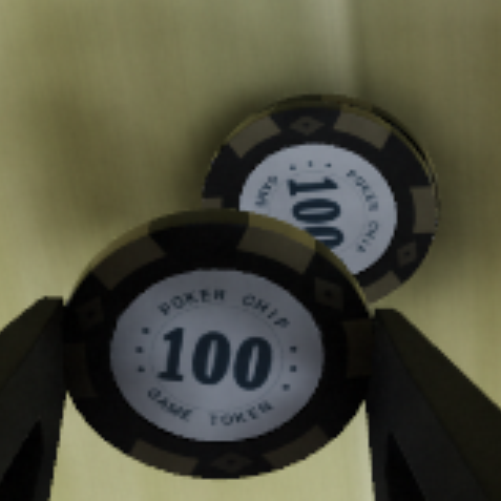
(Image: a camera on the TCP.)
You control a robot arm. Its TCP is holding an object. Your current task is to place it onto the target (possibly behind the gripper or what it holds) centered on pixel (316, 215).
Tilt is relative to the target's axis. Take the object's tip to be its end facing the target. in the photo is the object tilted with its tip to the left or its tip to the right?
left
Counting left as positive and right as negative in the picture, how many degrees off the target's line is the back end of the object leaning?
-7°
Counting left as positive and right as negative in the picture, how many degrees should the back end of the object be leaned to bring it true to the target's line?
7°
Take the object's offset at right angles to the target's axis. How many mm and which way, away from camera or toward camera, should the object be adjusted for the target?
2.3 mm away from the camera.
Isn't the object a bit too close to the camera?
Yes
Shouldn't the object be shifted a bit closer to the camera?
No
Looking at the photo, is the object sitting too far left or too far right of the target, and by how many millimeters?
Too far left, 11.5 mm
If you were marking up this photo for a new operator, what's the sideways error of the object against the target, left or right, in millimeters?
Left, 11.5 mm
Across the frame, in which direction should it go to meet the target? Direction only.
right
